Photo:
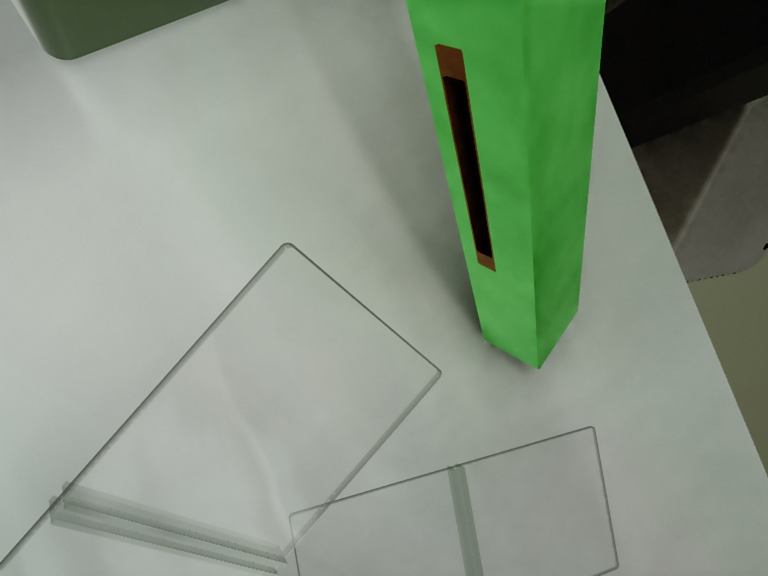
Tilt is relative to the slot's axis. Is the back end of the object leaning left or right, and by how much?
Left, 2.8°
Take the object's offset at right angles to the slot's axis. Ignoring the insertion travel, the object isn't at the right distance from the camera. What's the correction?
Move it farther from the camera.
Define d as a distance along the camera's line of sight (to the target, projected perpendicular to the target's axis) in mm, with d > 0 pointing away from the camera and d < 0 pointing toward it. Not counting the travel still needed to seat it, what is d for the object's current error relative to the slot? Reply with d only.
-1.4
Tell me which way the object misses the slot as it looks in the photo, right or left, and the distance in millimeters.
Right, 1.7 millimeters
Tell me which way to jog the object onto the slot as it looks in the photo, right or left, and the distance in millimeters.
Left, 1.7 millimeters
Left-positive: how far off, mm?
-1.7 mm
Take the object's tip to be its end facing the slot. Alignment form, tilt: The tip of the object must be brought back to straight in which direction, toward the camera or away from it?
The tip must be brought back 14.4° away from the camera.
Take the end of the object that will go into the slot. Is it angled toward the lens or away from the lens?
Toward the lens
